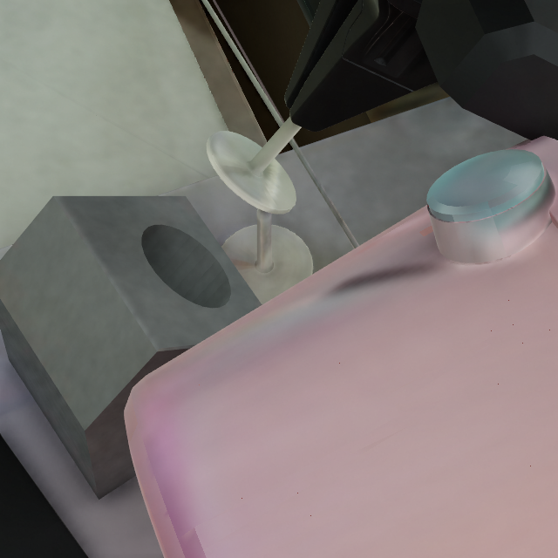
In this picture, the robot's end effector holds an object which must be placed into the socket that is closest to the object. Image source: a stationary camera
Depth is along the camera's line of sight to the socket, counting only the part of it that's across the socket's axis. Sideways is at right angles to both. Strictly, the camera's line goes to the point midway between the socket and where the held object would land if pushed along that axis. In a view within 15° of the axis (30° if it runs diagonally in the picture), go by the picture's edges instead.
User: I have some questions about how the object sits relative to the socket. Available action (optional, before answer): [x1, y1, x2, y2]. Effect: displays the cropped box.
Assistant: [70, 10, 400, 340]
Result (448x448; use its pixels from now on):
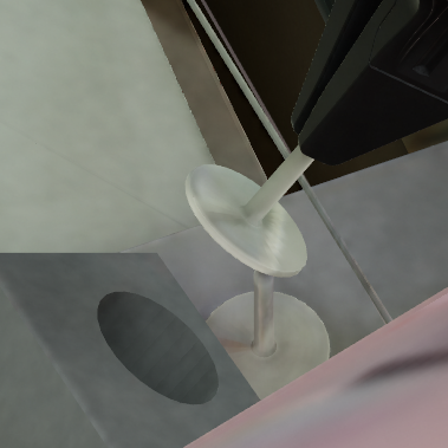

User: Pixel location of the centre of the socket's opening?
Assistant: (158, 347)

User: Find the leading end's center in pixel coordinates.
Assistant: (243, 223)

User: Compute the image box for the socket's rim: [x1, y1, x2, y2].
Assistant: [97, 291, 218, 404]

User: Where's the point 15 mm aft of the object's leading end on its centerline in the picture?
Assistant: (281, 180)

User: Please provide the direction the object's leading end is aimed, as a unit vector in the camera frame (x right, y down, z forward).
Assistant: [-0.60, 0.65, 0.46]

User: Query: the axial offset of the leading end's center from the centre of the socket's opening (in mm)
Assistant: 33.9

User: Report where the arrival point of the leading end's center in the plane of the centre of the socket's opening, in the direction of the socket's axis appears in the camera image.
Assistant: (160, 317)

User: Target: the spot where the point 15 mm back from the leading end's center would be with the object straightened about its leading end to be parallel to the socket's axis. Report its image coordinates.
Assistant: (282, 180)

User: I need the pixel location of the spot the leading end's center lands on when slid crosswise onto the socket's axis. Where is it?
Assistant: (243, 252)

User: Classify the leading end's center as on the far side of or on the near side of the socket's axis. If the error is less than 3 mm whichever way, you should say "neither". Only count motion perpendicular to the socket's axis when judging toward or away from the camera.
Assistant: far side

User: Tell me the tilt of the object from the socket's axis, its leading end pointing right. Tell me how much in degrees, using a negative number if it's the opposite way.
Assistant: 0

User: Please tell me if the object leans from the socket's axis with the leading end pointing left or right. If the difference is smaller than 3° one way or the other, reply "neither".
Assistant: neither
